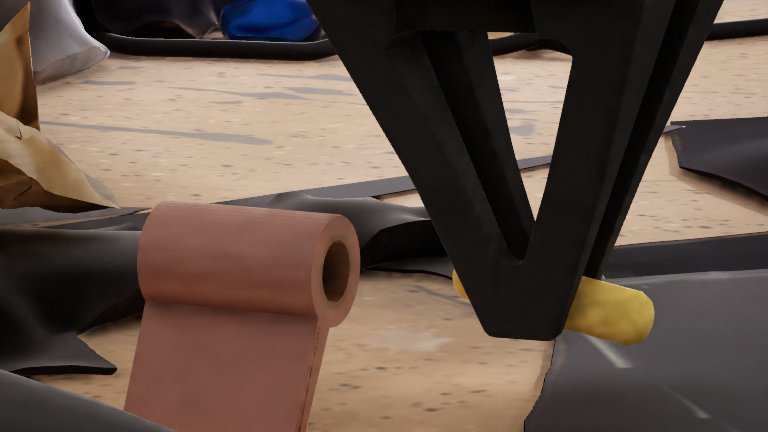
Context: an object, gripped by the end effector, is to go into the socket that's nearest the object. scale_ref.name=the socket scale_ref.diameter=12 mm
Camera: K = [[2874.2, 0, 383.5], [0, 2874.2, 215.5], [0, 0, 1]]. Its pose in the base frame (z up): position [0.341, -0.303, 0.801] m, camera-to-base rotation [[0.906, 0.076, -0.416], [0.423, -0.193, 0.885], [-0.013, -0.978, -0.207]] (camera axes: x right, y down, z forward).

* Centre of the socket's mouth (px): (336, 271)
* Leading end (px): (457, 271)
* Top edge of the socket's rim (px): (339, 239)
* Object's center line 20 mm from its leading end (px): (554, 297)
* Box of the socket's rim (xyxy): [322, 240, 349, 302]
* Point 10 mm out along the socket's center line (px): (383, 275)
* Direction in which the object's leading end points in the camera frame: [-0.90, -0.24, 0.38]
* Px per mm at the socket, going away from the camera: 2.2
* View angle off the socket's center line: 65°
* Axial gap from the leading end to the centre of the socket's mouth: 25 mm
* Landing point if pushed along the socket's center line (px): (341, 260)
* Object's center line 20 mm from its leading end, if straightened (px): (555, 280)
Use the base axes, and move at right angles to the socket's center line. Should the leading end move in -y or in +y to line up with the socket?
-y
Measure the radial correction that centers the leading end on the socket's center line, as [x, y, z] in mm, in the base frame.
[0.0, -2.3, -1.7]
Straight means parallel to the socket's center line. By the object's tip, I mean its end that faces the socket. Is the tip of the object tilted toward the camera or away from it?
toward
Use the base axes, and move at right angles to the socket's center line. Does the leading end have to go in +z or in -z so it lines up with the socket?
-z
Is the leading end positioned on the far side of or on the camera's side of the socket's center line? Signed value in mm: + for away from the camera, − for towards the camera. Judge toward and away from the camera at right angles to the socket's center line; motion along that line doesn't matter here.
+2
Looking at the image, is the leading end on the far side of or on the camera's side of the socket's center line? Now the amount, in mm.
2 mm to the far side
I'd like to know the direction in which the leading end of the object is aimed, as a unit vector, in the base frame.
[-0.99, 0.00, 0.16]
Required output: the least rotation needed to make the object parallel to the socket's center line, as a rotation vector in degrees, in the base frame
[0, -9, 0]
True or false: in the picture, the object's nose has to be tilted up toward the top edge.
False
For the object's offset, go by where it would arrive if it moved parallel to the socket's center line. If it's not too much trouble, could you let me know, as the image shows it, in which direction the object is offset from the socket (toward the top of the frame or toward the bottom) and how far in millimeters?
Toward the top of the frame, 2 mm
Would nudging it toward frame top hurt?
Yes
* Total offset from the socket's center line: 3 mm
